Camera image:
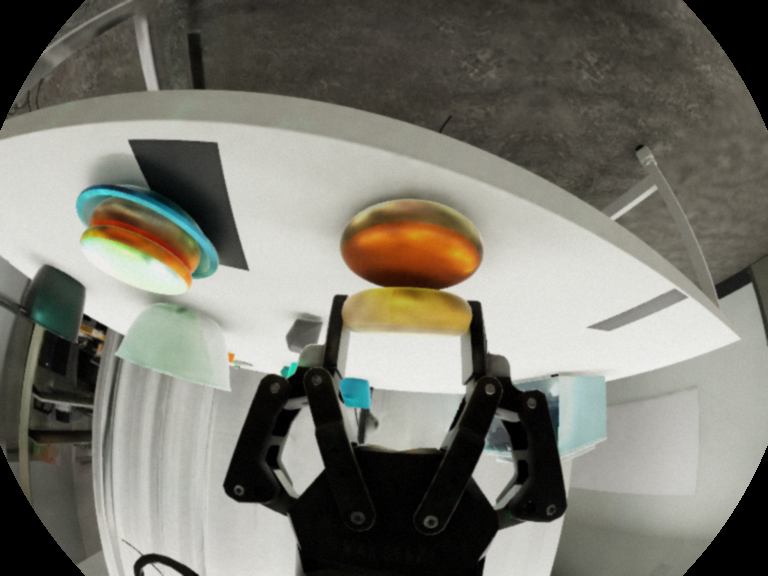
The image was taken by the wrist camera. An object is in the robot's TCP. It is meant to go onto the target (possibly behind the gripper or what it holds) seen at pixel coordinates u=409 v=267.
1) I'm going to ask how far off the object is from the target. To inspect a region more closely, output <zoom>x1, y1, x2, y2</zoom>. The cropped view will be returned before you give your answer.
<zoom>280, 140, 540, 400</zoom>
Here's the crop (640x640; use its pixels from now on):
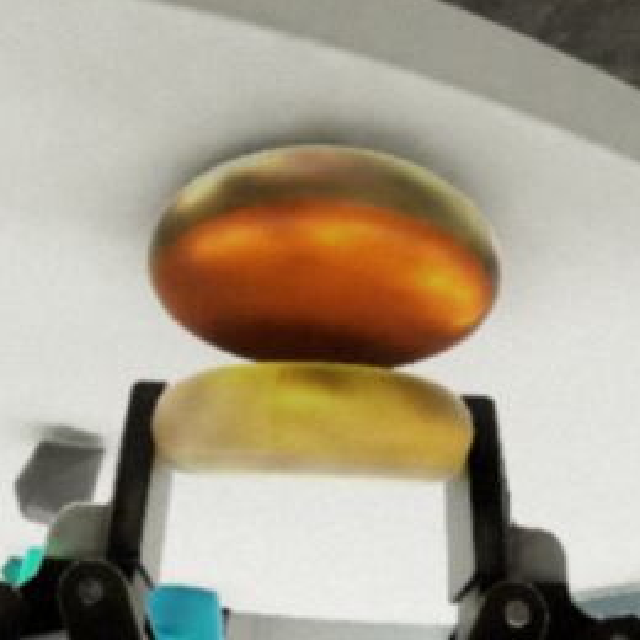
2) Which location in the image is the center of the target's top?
[319, 314]
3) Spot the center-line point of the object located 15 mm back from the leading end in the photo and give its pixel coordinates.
[314, 461]
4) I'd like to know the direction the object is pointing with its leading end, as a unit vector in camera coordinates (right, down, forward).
[0.06, -0.98, 0.21]
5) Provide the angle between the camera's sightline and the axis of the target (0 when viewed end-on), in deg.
61 degrees
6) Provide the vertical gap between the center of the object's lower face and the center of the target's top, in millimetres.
7.1 mm
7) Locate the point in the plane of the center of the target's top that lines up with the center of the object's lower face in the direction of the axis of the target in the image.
[319, 354]
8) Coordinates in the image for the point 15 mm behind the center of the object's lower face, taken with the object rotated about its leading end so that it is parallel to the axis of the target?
[315, 458]
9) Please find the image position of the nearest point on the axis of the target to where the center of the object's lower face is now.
[318, 349]
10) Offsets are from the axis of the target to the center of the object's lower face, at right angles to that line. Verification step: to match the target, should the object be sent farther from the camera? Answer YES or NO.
NO
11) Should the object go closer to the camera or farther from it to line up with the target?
Closer
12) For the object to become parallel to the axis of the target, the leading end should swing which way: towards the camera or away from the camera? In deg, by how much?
Away, 12 degrees
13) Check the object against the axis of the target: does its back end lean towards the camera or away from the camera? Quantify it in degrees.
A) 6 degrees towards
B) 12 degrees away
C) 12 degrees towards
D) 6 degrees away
B
